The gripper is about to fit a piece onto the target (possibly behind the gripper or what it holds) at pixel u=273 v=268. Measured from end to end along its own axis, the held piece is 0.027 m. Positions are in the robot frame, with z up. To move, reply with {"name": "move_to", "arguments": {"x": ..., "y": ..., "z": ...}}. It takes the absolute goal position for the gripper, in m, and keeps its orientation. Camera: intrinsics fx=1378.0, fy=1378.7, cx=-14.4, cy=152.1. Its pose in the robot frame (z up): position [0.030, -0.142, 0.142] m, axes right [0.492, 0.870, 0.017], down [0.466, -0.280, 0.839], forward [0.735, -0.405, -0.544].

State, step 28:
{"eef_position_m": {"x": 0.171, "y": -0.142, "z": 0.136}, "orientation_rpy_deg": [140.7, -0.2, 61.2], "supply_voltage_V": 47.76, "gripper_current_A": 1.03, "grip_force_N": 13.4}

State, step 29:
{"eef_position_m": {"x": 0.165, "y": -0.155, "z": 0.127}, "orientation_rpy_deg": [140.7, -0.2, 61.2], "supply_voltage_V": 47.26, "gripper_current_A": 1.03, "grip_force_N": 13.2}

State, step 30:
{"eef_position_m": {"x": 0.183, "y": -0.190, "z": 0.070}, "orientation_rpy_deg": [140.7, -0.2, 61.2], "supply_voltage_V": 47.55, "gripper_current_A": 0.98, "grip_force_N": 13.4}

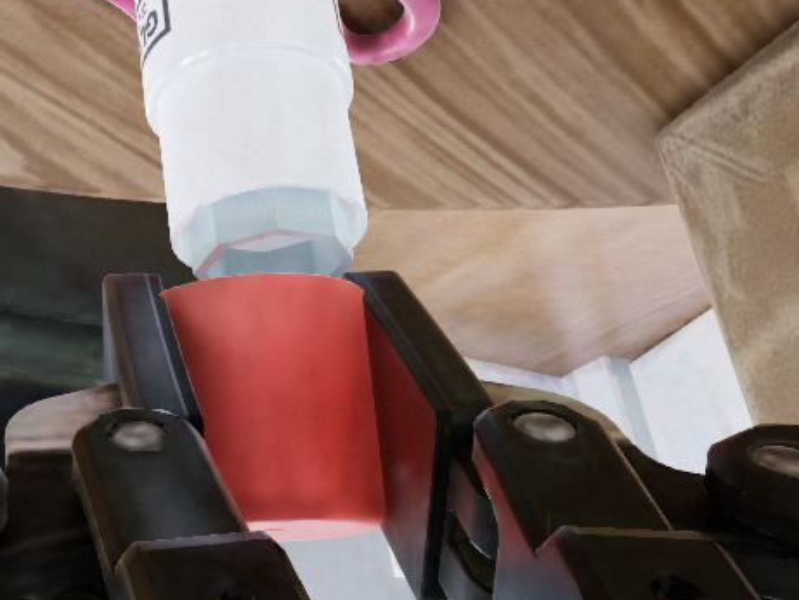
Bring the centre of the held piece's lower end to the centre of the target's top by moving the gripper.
{"name": "move_to", "arguments": {"x": 0.181, "y": -0.186, "z": 0.067}}
